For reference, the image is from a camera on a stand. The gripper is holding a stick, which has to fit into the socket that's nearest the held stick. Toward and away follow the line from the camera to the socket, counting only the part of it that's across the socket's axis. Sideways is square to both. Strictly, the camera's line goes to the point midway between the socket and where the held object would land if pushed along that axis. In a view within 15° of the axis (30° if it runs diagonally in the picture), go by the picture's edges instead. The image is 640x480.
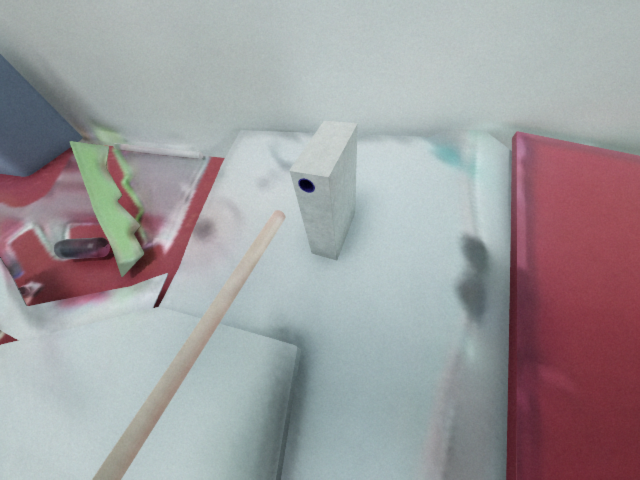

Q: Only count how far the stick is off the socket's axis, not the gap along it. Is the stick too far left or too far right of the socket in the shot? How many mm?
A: Left, 2.5 mm
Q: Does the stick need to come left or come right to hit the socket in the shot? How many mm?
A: Right, 2.5 mm
